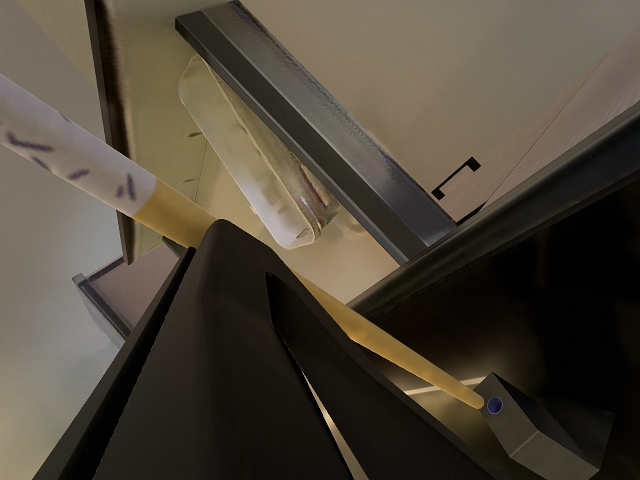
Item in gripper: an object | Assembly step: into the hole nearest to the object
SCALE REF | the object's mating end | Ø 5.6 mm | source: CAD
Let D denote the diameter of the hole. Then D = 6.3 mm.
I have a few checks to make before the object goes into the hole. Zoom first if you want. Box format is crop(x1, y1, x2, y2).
crop(420, 350, 520, 450)
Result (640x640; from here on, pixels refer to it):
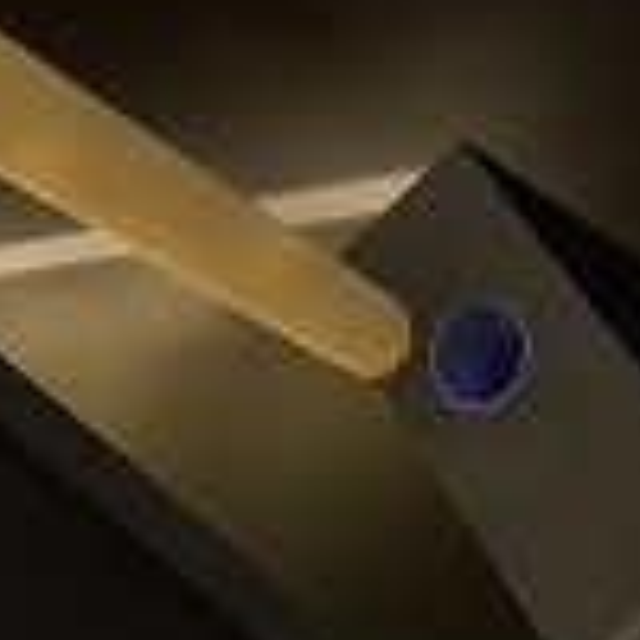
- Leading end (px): [374, 335]
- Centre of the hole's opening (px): [478, 353]
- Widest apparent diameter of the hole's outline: 103 px
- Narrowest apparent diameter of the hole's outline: 87 px
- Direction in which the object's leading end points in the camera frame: [0.62, 0.48, 0.61]
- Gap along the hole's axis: 4.3 mm
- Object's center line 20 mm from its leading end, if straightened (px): [156, 197]
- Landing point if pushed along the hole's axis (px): [418, 363]
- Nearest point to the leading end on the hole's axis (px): [434, 324]
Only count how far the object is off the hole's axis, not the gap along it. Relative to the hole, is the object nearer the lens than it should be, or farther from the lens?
Farther
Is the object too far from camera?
Yes
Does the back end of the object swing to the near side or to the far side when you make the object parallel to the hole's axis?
Far side
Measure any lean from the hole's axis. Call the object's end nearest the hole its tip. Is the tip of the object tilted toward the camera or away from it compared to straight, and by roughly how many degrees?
Away from the camera, 20.2°
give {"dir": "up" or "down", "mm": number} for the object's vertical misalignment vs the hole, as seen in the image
{"dir": "down", "mm": 2.6}
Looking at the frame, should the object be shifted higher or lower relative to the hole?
Higher
